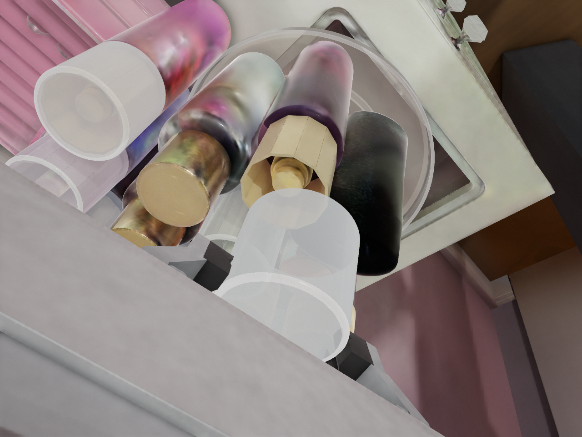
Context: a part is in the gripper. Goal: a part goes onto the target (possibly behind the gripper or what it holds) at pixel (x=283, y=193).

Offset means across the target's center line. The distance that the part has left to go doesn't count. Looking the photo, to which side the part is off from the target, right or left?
Right
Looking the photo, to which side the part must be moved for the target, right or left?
Left
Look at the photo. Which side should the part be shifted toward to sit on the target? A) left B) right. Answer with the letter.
A
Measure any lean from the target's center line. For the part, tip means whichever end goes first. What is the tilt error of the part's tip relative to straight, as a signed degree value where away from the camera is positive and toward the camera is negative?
-3°
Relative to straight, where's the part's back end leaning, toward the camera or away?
It's leaning away from the camera.
